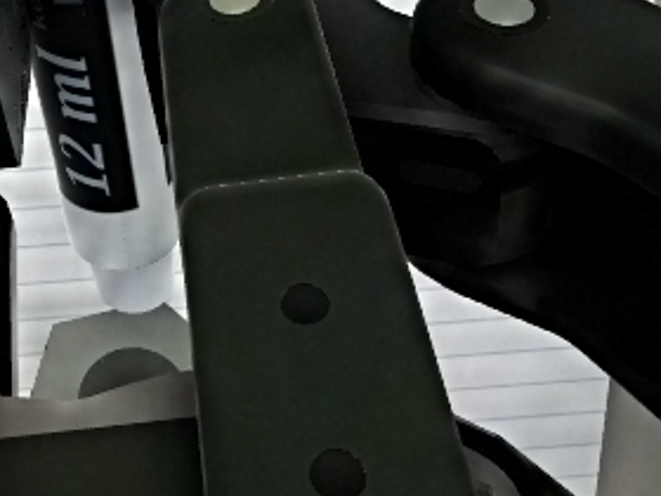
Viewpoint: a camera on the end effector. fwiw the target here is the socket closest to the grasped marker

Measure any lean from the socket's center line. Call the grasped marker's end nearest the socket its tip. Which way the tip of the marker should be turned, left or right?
It should be turned to the left.

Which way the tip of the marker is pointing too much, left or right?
It points too much to the right.
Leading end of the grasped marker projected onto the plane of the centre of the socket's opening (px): (134, 342)
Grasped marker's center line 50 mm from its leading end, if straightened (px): (141, 67)
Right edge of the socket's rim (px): (190, 403)

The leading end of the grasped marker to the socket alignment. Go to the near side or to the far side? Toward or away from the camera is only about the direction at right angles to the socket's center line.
Near side

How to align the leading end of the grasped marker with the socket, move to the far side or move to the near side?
Near side
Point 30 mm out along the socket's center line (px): (136, 313)

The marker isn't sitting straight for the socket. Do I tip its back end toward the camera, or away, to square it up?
Toward

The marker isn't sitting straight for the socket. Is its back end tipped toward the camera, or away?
Away
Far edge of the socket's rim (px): (135, 347)
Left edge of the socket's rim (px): (78, 397)
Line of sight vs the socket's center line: 23 degrees
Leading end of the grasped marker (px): (135, 281)
